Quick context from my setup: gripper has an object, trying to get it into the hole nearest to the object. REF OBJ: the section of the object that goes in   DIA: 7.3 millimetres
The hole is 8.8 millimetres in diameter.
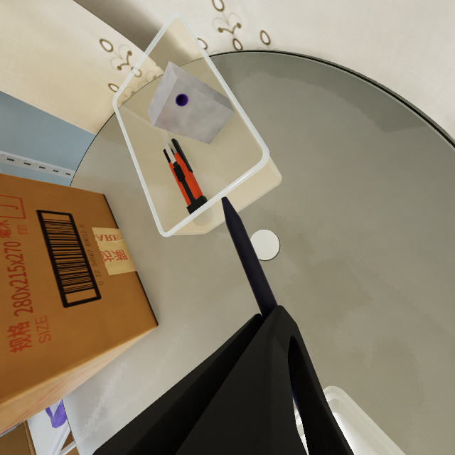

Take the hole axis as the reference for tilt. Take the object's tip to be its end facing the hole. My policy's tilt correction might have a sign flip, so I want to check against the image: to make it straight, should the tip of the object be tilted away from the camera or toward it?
The tip should be tilted toward the camera.
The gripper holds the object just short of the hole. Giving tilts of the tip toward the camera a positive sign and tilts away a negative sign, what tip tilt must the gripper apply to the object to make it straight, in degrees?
+5°
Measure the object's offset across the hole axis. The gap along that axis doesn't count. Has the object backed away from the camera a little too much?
No
